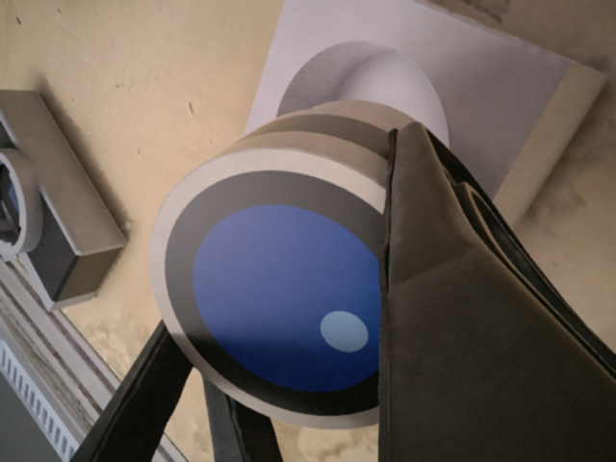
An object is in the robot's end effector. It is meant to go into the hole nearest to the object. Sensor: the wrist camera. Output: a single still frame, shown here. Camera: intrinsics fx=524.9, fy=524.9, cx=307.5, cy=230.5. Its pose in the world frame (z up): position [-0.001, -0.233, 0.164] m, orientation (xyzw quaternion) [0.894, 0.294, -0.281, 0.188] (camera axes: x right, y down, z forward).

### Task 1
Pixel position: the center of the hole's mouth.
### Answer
(350,149)
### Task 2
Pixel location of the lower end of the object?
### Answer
(355,201)
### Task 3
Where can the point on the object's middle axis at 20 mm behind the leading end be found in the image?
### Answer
(332,237)
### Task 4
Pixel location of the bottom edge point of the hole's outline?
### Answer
(365,251)
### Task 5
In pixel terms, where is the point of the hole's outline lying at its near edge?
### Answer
(448,131)
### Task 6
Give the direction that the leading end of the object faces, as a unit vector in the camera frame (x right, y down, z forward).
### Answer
[0.31, -0.42, 0.85]
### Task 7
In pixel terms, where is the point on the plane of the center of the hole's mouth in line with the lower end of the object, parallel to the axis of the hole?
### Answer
(400,191)
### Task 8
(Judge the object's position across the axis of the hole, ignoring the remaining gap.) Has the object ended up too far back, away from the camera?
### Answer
No
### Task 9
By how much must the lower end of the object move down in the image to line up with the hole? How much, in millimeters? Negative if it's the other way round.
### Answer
-14
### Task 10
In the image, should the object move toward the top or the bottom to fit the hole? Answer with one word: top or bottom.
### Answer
top
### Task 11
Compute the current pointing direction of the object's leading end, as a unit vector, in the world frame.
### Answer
[-0.39, 0.02, -0.92]
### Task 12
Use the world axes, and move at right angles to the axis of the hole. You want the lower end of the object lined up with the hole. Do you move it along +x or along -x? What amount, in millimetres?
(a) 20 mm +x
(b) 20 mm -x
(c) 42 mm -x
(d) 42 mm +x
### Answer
b
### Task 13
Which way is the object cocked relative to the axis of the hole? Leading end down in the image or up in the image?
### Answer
Up
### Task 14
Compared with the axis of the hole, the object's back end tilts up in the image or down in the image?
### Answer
Down
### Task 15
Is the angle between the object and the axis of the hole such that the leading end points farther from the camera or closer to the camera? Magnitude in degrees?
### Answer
16° farther
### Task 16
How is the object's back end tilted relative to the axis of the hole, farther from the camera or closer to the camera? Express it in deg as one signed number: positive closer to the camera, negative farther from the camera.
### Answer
16
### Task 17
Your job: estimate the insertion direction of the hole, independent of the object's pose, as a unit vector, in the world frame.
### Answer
[0.00, 0.00, -1.00]
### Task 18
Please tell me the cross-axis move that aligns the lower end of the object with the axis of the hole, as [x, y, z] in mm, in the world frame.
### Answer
[-19.7, 0.2, 0.0]
